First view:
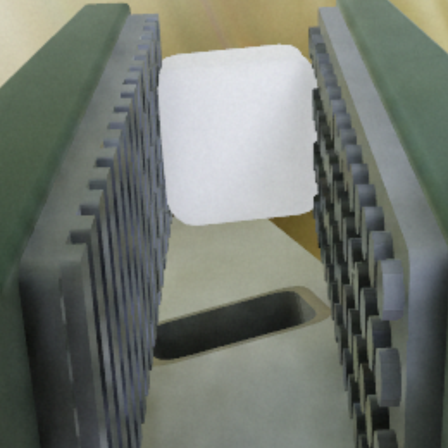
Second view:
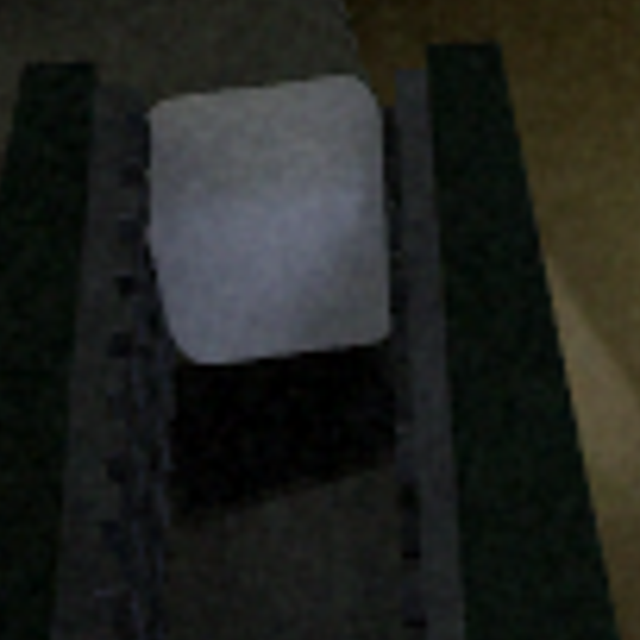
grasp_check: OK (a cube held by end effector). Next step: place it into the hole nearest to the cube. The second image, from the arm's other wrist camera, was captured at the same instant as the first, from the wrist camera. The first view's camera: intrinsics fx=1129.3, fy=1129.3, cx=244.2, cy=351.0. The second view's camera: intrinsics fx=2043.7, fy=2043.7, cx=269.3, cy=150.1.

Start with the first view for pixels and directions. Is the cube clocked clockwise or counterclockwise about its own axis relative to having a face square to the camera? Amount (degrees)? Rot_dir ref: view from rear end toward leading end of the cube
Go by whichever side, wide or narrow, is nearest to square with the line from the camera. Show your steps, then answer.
Across its leading end, its midline runs from [170, 217] to [316, 201]
Square to the camera, that would run from [170, 215] to [317, 202]
So it's rolled about 5° counterclockwise
So: counterclockwise, 5 degrees
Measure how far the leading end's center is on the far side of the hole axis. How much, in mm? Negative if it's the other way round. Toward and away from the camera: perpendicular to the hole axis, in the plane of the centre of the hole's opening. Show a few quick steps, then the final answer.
The first view: leading end at [244, 209], hole at [228, 323]
The second view: leading end at [287, 298], hole at [269, 410]
Let g be the gap along the axis, d the offset away from the first view's camera, and s the offset to the right in the first view
s ≈ 4.6 mm
In the first view it looks 11.5 mm out along the axis: 0.96 g + 0.28 d - 0.01 s = 11.5
In the second view it looks 6.8 mm out along the axis: 0.71 g + 0.69 d - 0.16 s = 6.8
Solving: g = 12.6 mm, d = -2.1 mm
So: -2.1
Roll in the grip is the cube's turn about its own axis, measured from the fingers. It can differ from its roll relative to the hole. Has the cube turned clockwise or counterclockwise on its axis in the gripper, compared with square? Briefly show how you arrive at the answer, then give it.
Across its leading end, its midline runs from [170, 217] to [316, 201]
Square in the fingers, that would run from [170, 214] to [317, 203]
So it's rolled about 6° counterclockwise
So: counterclockwise
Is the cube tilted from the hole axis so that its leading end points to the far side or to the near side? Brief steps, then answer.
Leading end at [244, 209]
10 mm back along its center line: [236, 116]
If it were straight, that would be at [222, 116]
The difference has a component of 1.2 px to the near side
At about 1.09 px/mm, that's 1.2 / 1.09 = 1.1 mm
Its rear end leans asin(1.1 / 10) = 6° that way, so its leading end points to the far side
So: far side
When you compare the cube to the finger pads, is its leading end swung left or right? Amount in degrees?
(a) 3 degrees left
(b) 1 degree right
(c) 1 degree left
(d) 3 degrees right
d
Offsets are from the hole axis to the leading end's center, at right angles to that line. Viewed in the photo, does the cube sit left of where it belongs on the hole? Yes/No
No
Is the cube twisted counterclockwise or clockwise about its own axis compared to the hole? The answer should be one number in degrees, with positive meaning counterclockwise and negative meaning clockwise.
-5
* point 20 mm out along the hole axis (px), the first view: [185, 149]
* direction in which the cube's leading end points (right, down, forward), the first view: [0.08, 0.91, 0.41]
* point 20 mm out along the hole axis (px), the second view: [194, 218]
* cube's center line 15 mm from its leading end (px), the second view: [261, 150]
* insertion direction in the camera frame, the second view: [0.26, 0.74, 0.62]
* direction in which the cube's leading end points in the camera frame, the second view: [0.12, 0.69, 0.71]
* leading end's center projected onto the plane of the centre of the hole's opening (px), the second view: [330, 417]
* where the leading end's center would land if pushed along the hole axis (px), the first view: [269, 319]
